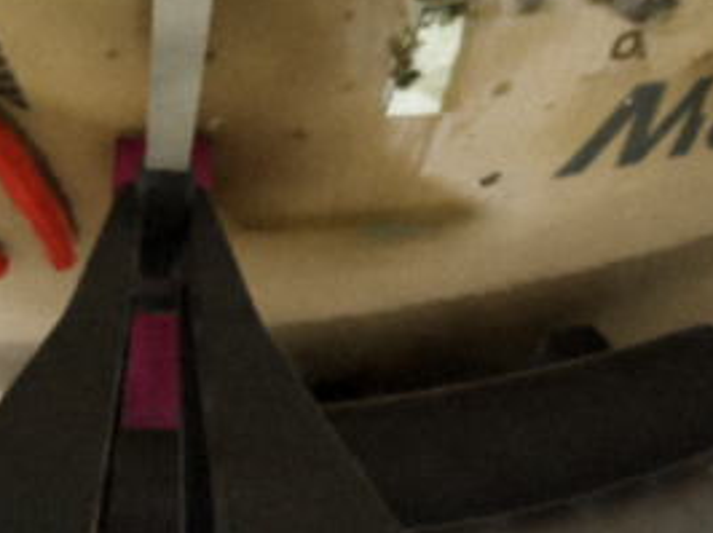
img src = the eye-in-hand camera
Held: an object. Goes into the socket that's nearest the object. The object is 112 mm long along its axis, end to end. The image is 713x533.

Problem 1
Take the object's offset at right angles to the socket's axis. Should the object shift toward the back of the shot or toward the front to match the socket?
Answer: Toward the back
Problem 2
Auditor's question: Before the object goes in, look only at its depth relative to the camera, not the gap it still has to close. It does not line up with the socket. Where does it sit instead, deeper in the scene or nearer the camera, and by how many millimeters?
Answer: Nearer the camera, 2.2 mm
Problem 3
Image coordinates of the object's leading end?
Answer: (156, 267)
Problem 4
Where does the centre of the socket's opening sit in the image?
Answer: (154, 292)
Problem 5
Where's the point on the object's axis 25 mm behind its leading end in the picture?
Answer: (162, 207)
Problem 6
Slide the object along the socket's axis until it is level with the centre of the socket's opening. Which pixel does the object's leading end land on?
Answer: (154, 300)
